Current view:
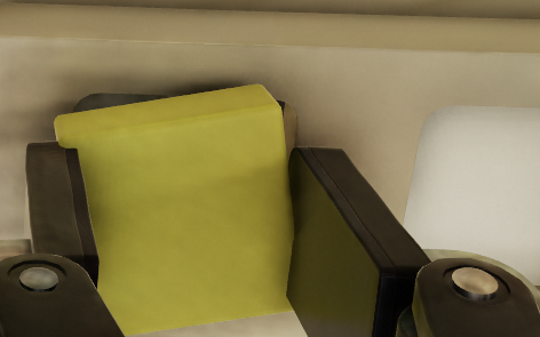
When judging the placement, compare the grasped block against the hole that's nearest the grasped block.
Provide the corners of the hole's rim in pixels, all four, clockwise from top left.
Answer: (72, 91), (302, 100), (271, 306), (58, 296)
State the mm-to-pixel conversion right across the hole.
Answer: 6.6
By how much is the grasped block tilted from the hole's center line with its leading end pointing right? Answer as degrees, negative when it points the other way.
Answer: -4
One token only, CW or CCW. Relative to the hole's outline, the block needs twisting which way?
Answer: CW
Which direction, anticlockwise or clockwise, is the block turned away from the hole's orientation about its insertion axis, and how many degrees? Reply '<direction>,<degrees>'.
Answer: anticlockwise,11
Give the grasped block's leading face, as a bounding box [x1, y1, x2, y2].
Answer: [52, 80, 285, 308]
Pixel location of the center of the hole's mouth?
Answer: (175, 202)
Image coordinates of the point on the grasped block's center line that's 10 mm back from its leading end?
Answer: (182, 224)
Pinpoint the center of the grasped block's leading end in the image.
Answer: (170, 197)
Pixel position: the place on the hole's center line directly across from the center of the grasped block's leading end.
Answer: (180, 224)
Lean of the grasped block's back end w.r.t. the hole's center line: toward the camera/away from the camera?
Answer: Toward
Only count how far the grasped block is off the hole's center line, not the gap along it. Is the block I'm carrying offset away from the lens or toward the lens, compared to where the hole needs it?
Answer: It's offset toward the lens.
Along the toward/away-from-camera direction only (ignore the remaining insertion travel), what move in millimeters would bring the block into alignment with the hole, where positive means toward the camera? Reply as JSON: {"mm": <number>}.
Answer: {"mm": -4.9}
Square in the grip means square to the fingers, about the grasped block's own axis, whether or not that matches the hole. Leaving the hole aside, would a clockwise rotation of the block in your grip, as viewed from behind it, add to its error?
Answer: No
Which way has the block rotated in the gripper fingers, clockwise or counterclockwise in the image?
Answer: Counterclockwise
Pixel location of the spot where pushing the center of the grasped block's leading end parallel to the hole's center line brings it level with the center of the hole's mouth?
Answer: (165, 176)
